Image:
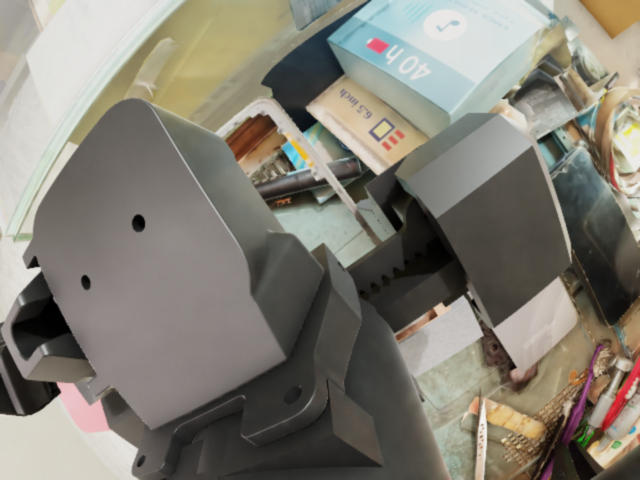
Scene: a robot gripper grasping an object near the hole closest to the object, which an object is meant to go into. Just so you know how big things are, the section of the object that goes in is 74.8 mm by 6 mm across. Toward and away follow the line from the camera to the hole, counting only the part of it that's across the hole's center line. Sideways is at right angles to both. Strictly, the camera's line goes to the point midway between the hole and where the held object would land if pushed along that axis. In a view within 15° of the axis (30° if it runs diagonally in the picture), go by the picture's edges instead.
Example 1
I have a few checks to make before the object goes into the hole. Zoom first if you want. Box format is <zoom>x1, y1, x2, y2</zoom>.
<zoom>270, 160, 540, 430</zoom>
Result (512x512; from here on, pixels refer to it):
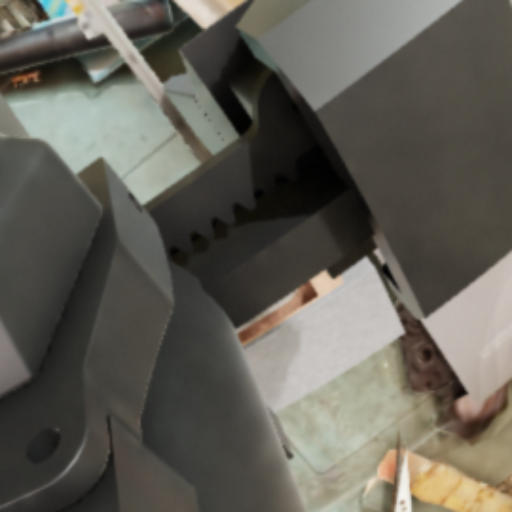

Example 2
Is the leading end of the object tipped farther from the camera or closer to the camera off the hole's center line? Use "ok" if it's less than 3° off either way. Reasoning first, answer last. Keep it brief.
Leading end at (212, 342)
50 mm back along its center line: (131, 249)
If it were straight, that would be at (136, 252)
The difference has a component of 5.5 px farther from the camera
At about 1.74 px/mm, that's 5.5 / 1.74 = 3.2 mm
Its rear end leans asin(3.2 / 50) = 4° that way, so its leading end points closer to the camera
Answer: Closer

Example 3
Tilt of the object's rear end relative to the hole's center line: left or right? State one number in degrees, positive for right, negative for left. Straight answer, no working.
-1

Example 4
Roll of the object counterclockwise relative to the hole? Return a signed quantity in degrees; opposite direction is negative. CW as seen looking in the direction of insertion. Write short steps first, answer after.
Across its leading end, its midline runs from (133, 387) to (295, 291)
Matched to the hole, that would run from (133, 389) to (294, 290)
So it's rolled about 1° clockwise
Answer: -1

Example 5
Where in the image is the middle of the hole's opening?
(216, 345)

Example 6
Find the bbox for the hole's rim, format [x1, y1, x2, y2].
[122, 277, 319, 407]

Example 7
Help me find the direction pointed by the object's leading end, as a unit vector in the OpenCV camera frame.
[0.60, 0.73, 0.34]

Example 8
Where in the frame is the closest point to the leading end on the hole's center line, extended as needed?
(213, 341)

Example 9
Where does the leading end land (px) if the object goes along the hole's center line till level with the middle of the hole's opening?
(215, 346)

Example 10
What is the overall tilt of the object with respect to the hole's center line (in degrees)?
4
